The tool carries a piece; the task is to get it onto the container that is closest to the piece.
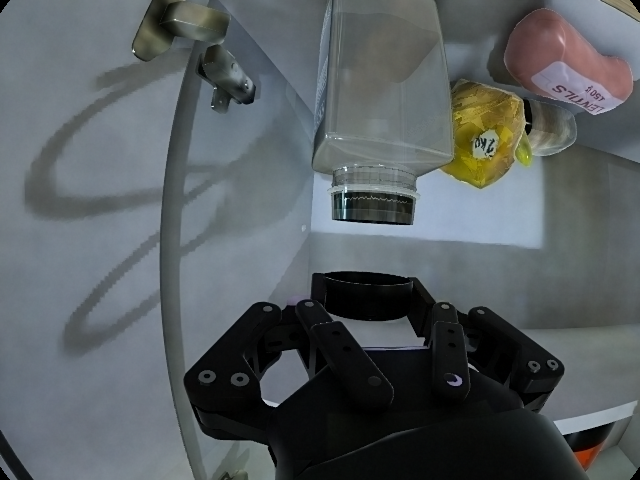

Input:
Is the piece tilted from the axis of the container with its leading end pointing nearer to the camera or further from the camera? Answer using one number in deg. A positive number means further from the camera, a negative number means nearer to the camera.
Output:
1
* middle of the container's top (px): (372,222)
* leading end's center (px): (367,277)
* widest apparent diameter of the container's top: 82 px
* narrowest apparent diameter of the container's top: 3 px
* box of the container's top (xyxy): [331, 219, 413, 225]
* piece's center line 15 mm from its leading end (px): (365,301)
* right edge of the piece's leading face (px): (412,280)
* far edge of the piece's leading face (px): (368,271)
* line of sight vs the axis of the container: 88°
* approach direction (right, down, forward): [0.06, -1.00, -0.04]
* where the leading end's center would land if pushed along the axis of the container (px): (371,222)
